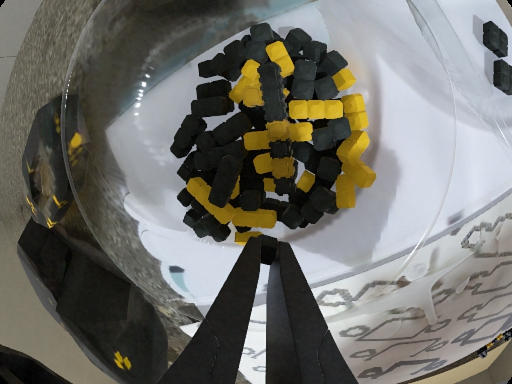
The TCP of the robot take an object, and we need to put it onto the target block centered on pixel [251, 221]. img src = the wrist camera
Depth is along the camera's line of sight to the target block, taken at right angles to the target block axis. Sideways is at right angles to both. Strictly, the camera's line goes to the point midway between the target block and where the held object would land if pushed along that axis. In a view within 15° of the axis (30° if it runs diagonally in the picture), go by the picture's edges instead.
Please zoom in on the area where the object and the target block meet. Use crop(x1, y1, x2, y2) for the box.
crop(170, 170, 340, 340)
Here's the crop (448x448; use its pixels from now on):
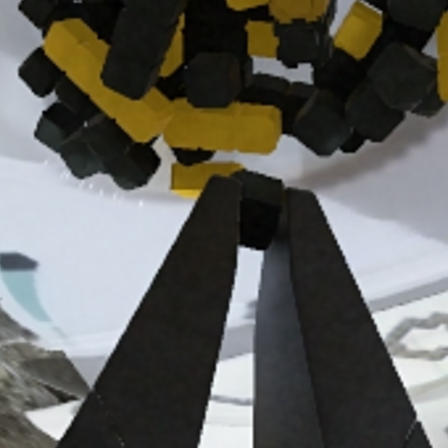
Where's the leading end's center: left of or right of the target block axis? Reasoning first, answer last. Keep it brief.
Leading end at [251, 196], target block at [215, 135]
Gap along the axis ≈ 19.0 mm
Pushed straight on, it lands at [276, 136]
Its miss has a component of 54.5 px right
Scale that way ≈ 5.71 px/mm
Offset = 54.5 / 5.71 = 9.5 mm
=> right
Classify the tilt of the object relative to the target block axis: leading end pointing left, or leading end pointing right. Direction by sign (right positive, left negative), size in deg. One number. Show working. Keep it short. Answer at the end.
Leading end at [251, 196]
10 mm back along its center line: [253, 242]
If it were straight, that would be at [234, 237]
The difference has a component of 19.7 px right
At about 7.65 px/mm, that's 19.7 / 7.65 = 2.6 mm
Its tail end leans asin(2.6 / 10) = 15° that way, so its leading end points left
=> -15
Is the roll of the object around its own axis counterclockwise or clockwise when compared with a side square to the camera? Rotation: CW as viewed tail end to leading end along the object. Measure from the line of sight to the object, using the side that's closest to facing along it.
clockwise
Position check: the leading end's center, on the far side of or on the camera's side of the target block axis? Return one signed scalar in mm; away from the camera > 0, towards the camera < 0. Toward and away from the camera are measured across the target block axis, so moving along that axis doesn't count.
-5.3
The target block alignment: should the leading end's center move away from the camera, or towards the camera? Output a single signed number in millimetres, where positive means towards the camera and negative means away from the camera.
-5.3
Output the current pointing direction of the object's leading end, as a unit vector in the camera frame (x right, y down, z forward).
[0.01, -0.41, 0.91]
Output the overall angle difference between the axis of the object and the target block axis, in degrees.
15°
